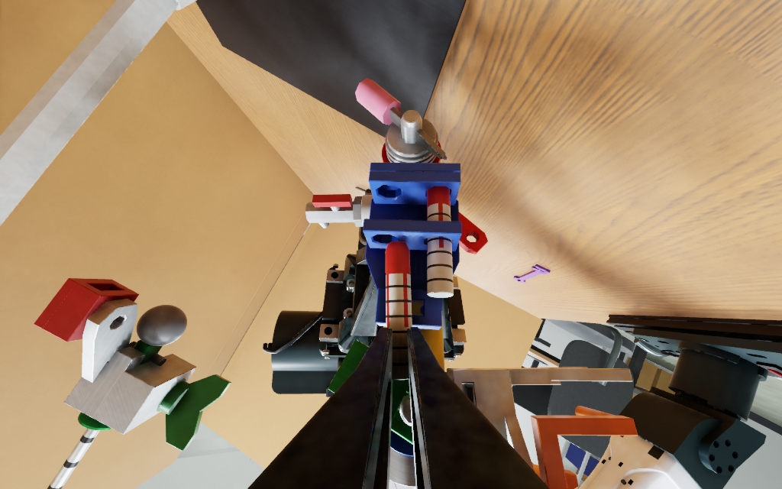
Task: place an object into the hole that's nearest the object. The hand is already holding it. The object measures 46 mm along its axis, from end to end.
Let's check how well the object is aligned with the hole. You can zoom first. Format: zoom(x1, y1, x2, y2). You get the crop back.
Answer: zoom(350, 190, 490, 330)
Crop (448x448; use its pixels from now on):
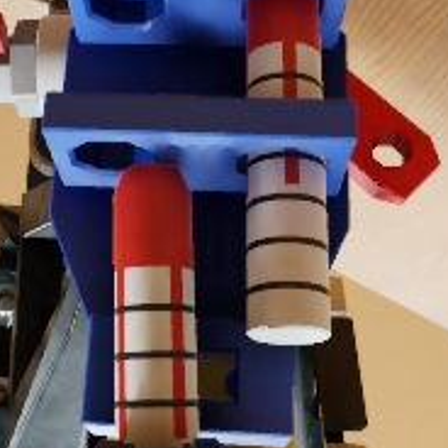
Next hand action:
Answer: Tilt the object's back end 4.2° to the left and 6.5° nearer to the camera, pivoting on its leading end. Move the object 4.5 mm to the left and 2.0 mm further from the camera. Then slide it straight in.
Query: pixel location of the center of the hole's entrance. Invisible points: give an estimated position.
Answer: (113, 159)
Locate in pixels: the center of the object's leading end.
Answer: (151, 169)
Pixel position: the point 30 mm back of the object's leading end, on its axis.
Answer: (157, 438)
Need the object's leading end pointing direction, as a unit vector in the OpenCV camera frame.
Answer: [-0.01, -0.97, 0.26]
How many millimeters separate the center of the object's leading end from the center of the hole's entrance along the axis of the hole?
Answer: 1.9 mm
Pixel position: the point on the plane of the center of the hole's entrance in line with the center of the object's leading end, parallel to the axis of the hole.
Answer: (152, 155)
